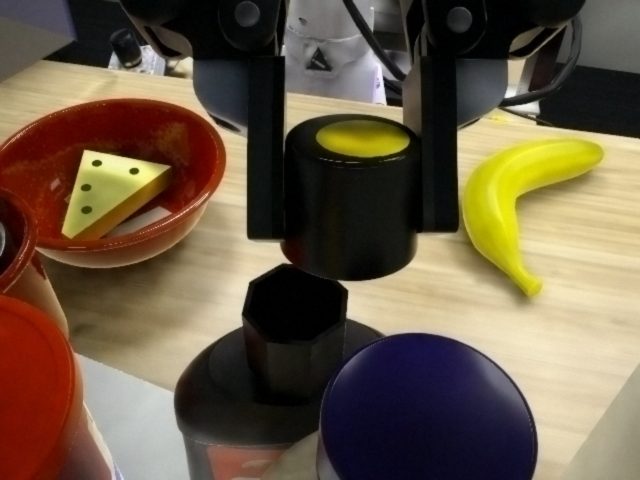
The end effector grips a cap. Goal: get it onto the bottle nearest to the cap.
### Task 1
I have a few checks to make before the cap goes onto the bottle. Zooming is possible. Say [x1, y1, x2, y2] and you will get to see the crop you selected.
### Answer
[210, 80, 600, 470]
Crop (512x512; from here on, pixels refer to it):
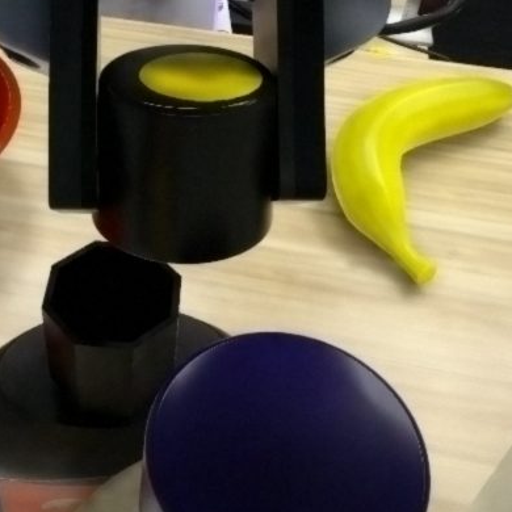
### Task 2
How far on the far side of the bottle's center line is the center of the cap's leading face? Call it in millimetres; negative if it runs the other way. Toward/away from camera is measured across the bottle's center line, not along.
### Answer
7.3
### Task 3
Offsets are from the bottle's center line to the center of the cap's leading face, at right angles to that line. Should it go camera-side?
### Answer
Yes.
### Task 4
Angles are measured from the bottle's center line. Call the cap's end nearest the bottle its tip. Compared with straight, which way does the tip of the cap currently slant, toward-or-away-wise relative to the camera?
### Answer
Toward the camera
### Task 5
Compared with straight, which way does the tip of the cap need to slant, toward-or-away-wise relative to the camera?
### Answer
Away from the camera
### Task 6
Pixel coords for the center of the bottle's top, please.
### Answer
[113, 291]
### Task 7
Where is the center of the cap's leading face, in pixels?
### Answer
[181, 211]
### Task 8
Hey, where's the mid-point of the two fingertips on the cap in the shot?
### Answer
[183, 209]
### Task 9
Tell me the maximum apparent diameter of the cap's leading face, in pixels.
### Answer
181 px
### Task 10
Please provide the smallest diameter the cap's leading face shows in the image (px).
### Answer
97 px
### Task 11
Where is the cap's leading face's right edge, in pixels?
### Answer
[272, 213]
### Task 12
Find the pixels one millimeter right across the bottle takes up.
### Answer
5.5
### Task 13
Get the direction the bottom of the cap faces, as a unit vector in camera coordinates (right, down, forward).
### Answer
[-0.01, 0.85, 0.53]
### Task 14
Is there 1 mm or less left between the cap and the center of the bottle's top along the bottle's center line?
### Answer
no
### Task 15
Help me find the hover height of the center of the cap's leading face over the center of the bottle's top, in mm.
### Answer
13.9 mm
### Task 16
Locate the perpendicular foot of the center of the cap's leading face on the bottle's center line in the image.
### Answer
[112, 240]
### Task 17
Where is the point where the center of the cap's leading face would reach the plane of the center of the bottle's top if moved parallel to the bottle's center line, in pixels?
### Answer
[178, 263]
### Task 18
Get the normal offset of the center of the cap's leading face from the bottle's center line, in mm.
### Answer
14.0 mm
